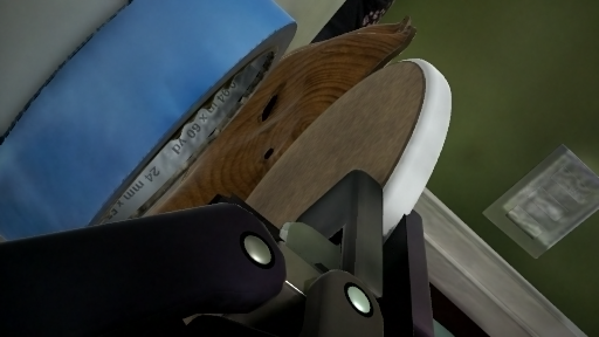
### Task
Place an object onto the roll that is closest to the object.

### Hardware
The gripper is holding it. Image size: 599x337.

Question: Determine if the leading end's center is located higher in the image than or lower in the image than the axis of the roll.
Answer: higher
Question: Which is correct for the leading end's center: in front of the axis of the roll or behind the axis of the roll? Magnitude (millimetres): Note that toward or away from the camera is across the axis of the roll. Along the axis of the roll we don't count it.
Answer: Can't tell exactly from this view: somewhere between 16.0 mm in front and 3.0 mm in front. I'd look again from closer, or from another side.
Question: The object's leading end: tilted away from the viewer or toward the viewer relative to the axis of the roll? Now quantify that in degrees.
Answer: toward, 11.2°
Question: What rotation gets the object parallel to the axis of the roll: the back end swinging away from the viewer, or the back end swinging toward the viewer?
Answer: toward
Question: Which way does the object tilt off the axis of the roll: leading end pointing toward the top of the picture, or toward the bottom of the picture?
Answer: down
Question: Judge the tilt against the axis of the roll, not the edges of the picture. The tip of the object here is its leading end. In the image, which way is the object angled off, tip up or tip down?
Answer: Tip down
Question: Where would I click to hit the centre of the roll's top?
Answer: (184, 152)
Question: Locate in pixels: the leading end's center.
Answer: (290, 202)
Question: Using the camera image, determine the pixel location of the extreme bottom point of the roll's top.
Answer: (65, 281)
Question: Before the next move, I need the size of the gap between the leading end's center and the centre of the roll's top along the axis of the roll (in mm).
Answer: 31.0 mm
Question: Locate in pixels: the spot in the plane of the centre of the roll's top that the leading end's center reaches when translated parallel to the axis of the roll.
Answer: (206, 126)
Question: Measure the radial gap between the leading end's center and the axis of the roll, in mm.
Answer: 11.1 mm
